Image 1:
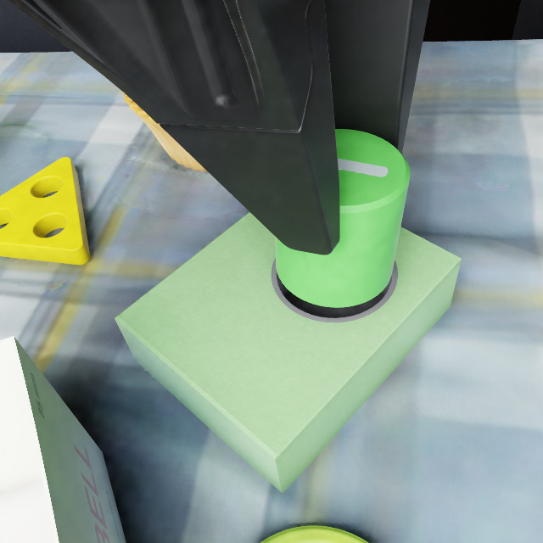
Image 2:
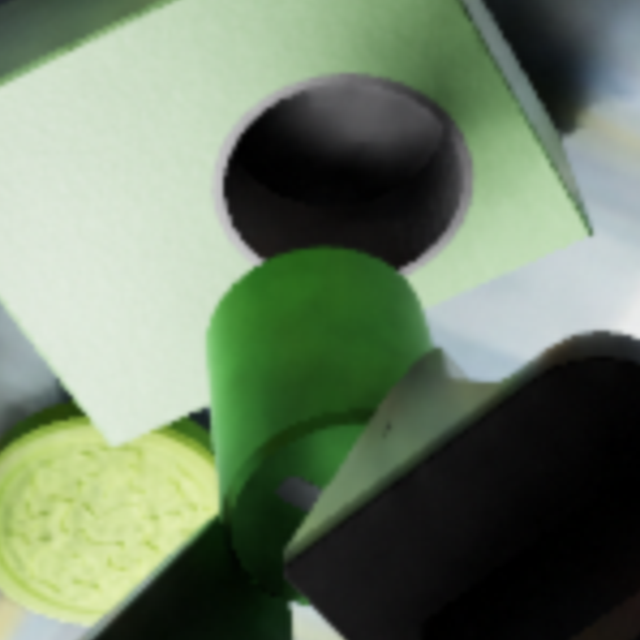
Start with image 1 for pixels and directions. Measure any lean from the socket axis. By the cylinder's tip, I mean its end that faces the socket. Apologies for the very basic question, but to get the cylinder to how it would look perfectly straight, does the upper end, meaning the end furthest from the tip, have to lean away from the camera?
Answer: No
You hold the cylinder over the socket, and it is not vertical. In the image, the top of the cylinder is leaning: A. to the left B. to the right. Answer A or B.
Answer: B
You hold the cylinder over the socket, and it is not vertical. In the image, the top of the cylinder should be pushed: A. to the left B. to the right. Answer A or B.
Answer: A
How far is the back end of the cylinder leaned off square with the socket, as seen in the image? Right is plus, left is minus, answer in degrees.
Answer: 4°
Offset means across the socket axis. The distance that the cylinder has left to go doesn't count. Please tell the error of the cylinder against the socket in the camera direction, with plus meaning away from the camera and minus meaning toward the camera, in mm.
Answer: -11.8 mm
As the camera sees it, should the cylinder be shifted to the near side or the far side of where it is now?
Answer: the far side
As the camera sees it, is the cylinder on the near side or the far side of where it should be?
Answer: the near side
